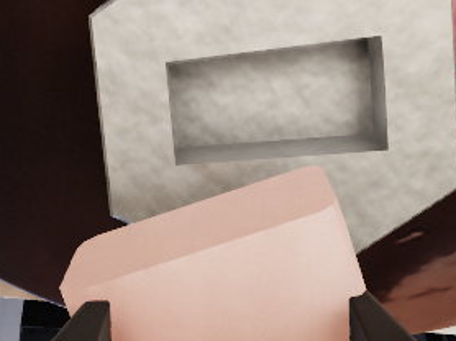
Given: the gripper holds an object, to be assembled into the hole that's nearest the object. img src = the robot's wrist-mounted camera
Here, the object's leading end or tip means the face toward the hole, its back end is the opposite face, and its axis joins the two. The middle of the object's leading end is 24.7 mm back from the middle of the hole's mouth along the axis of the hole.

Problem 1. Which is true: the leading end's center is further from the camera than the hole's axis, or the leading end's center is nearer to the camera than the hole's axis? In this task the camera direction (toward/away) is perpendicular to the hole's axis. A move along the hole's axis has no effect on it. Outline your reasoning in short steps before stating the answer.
Leading end at (217,260), hole at (277,102)
Gap along the axis ≈ 24.7 mm
Pushed straight in, it lands at (212,202)
Its miss has a component of 81.7 px further from the camera
Scale that way ≈ 5.2 px/mm
Offset = 81.7 / 5.2 = 15.7 mm
=> Further
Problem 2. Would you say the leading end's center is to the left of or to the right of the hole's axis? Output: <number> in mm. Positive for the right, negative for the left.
-16.2
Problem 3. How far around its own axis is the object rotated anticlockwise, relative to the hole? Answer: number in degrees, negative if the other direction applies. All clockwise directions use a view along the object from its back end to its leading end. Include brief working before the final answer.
Across its leading end, its midline runs from (102,293) to (335,226)
Matched to the hole, that would run from (97,268) to (340,251)
So it's rolled about 13° anticlockwise
=> 13
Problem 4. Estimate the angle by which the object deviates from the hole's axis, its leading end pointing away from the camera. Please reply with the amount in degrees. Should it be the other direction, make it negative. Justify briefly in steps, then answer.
If it were straight, the object would be seen about 25° from end-on
It's seen about 24° from end-on
Its back end leans 25 - 24 = 1° nearer to the camera, so its leading end points further from the camera
=> 1
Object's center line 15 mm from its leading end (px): (218,307)
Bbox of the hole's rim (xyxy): [164, 35, 389, 168]
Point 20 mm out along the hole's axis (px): (292,132)
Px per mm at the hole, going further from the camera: 5.3
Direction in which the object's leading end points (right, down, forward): [0.05, -0.11, 0.99]
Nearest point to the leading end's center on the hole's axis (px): (296,140)
